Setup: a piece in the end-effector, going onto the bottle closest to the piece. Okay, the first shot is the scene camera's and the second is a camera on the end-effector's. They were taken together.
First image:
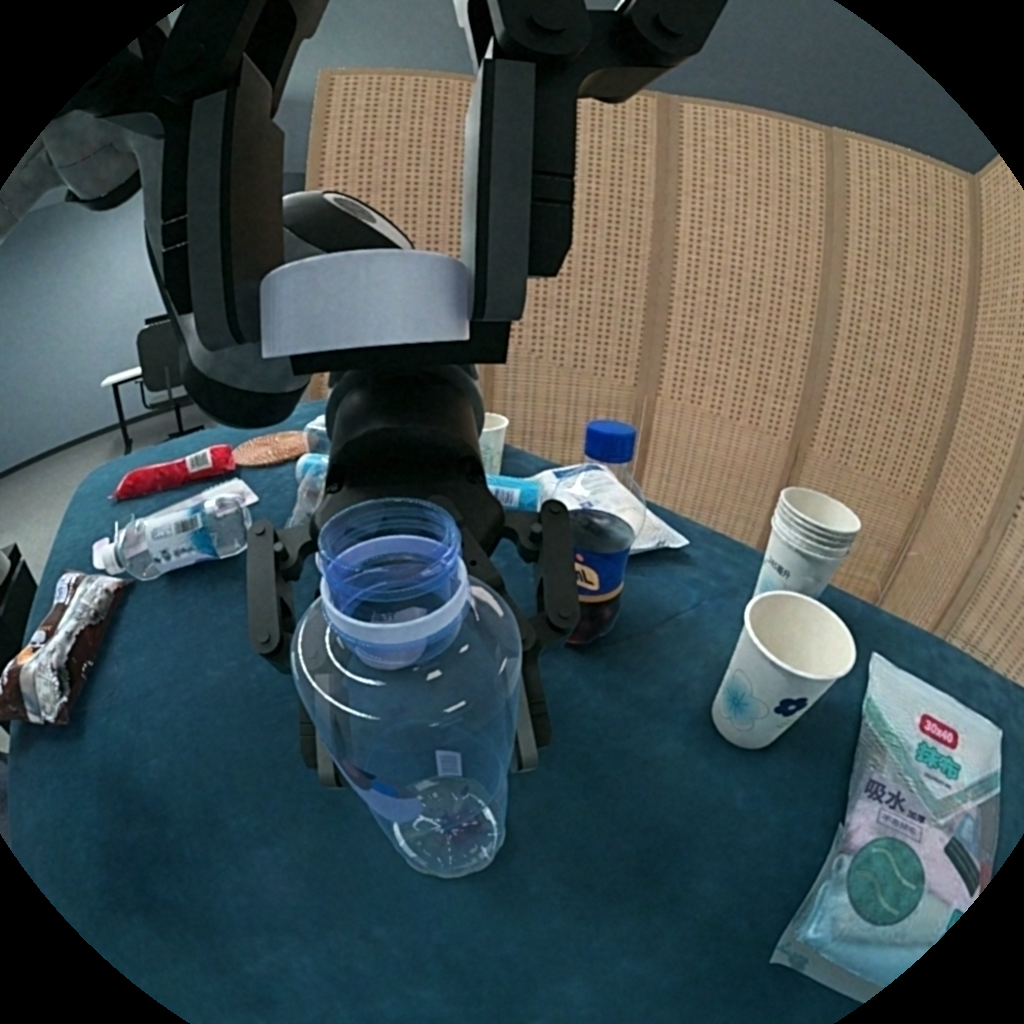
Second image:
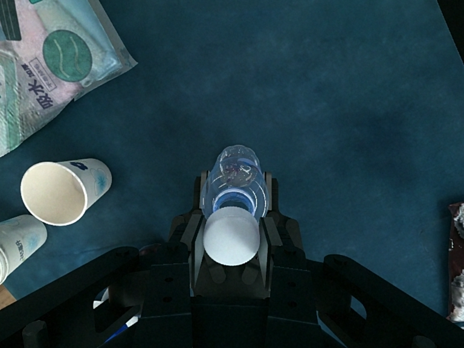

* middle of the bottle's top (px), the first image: (386, 529)
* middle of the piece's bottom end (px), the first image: (365, 344)
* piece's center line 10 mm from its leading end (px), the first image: (363, 281)
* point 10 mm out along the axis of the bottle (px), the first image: (381, 482)
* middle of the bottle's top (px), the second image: (233, 216)
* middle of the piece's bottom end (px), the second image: (231, 231)
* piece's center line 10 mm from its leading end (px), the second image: (231, 240)
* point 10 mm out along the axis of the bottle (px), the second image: (232, 221)
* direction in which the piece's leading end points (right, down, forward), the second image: [0.02, -0.31, 0.95]
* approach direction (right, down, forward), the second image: [0.04, -0.23, 0.97]
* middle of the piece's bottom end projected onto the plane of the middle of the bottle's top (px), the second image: (233, 209)
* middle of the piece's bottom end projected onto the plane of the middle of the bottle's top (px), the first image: (383, 543)

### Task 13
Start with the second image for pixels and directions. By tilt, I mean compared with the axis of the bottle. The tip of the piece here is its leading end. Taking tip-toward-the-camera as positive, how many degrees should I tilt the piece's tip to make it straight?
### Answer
-5 degrees

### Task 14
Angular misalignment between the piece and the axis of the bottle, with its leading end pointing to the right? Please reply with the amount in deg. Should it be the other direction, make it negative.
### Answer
-1

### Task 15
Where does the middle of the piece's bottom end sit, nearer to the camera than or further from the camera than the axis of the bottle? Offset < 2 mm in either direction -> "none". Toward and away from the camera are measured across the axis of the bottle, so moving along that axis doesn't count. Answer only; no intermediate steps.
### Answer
nearer

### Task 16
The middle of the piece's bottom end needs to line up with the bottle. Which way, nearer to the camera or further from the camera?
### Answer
further

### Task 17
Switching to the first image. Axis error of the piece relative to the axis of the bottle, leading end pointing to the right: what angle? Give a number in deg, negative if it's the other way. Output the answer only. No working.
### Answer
0
